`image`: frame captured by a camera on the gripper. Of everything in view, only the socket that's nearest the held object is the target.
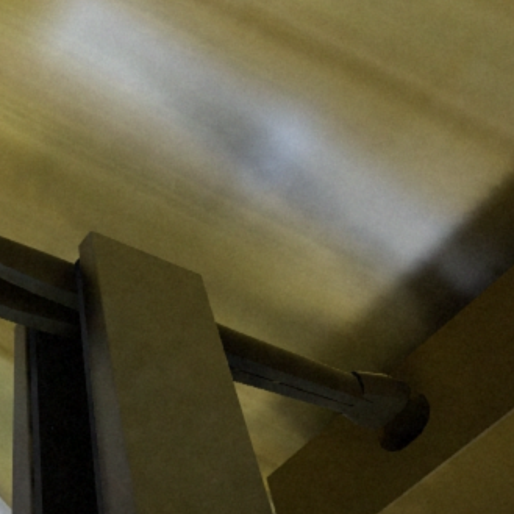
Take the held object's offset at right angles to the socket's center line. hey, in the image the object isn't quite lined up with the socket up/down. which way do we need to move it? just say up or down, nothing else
down

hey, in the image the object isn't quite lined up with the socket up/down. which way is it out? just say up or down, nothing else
up

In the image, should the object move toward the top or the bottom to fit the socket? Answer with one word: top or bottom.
bottom

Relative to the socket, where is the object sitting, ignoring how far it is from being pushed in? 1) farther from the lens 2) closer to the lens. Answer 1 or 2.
1
